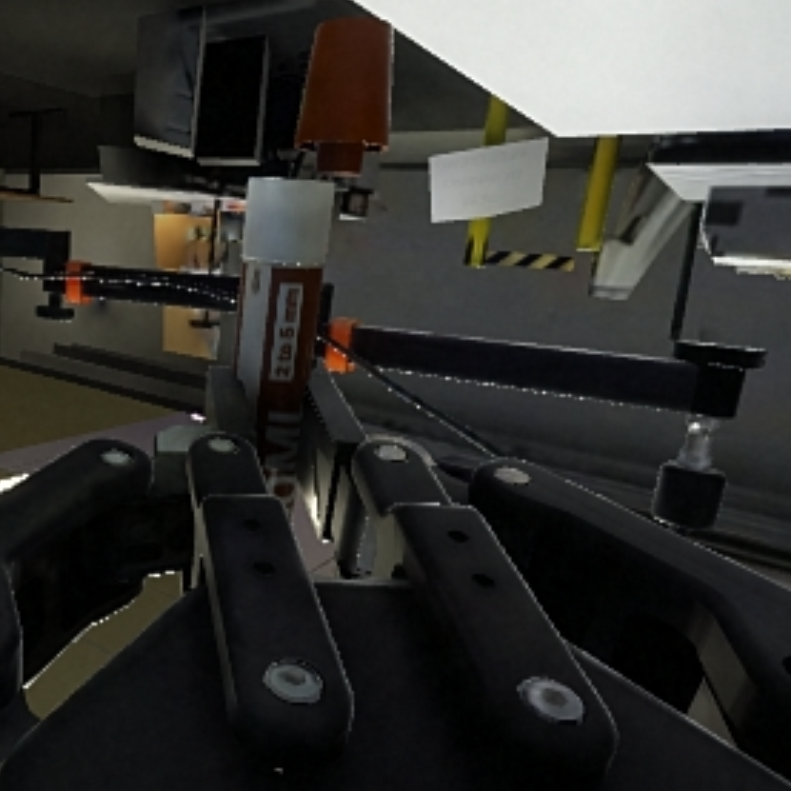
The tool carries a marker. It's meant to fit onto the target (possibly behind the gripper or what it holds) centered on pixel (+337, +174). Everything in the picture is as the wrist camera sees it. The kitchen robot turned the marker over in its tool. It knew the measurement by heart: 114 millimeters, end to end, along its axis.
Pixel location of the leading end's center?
(291, 179)
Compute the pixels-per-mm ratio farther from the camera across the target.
0.5
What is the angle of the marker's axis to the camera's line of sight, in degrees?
90 degrees
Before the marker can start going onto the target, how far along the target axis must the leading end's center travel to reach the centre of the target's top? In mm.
1.4 mm
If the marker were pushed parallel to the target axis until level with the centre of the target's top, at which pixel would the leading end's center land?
(292, 172)
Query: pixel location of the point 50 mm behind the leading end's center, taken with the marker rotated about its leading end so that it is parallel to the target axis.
(267, 412)
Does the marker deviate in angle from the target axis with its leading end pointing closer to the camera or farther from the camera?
Closer
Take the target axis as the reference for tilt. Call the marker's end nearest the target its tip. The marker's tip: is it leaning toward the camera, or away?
toward
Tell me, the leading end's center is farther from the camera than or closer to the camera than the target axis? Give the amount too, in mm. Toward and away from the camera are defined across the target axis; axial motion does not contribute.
Unclear from this view: somewhere between 9.0 mm closer and 14.0 mm farther. I'd look again from closer, or from another side.
